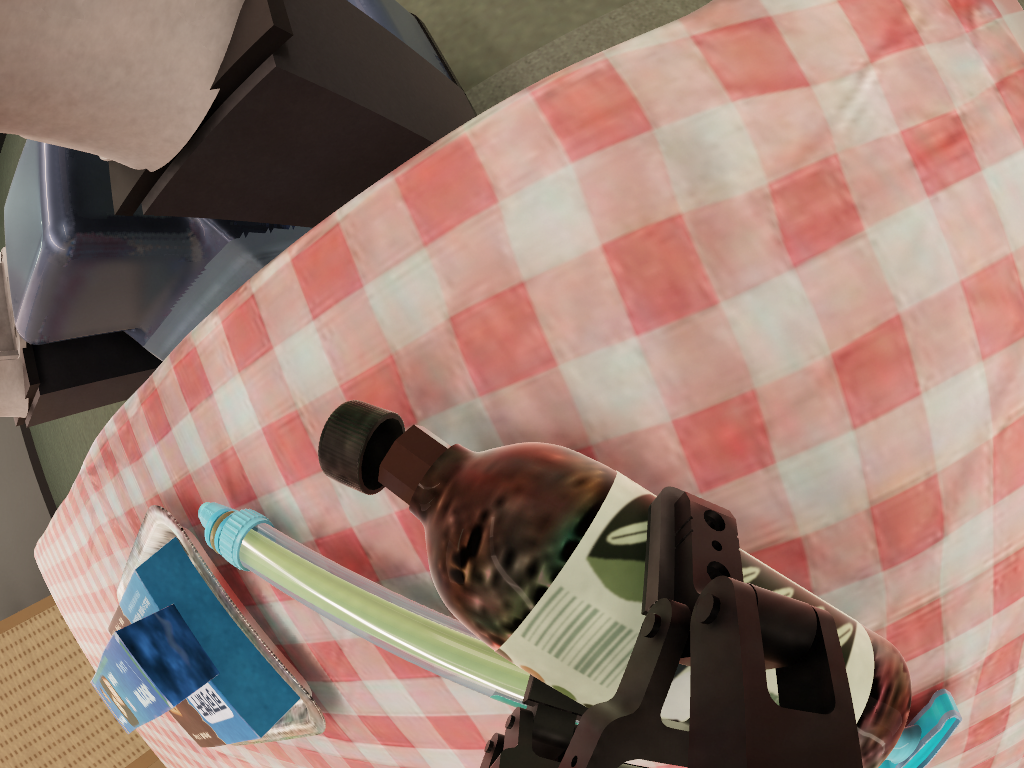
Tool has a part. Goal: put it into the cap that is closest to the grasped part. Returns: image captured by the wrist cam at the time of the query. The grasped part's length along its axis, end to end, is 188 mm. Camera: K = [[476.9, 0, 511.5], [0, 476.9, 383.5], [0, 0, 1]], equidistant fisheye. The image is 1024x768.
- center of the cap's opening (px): (383, 454)
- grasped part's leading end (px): (400, 453)
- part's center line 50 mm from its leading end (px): (530, 544)
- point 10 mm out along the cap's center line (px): (409, 464)
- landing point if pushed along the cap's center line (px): (386, 447)
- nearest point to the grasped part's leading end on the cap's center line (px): (397, 460)
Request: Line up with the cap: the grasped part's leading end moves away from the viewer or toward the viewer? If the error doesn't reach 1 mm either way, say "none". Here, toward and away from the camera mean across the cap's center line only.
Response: none
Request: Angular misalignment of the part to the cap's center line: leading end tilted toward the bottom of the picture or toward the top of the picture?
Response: up
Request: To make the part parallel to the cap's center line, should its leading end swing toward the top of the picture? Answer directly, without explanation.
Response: no
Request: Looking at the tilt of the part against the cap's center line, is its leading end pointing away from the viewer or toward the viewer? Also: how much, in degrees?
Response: toward, 6 degrees
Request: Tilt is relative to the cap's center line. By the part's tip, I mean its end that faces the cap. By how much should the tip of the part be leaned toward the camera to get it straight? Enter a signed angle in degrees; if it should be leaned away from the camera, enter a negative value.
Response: -6°
